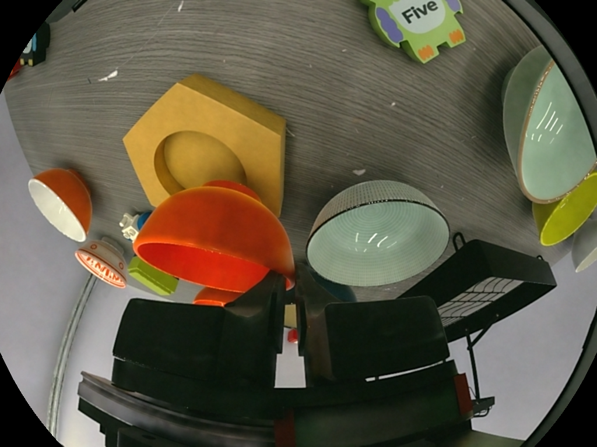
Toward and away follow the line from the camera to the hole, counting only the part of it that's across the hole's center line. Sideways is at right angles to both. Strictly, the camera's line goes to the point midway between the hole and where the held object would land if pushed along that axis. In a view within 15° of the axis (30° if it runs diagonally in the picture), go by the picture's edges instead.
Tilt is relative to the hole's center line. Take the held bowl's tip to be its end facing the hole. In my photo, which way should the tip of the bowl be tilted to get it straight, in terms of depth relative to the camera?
Away from the camera
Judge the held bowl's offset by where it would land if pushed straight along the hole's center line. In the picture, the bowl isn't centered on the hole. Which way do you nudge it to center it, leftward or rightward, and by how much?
Leftward, 30.8 mm
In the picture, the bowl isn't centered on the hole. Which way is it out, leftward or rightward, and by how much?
Rightward, 30.8 mm
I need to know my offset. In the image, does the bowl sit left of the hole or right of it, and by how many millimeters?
Right of it, 30.8 mm
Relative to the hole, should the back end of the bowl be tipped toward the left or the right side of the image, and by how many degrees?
Toward the left side, 7 degrees
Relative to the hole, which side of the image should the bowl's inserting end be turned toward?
Right
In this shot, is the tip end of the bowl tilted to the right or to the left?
It's tilted to the left.
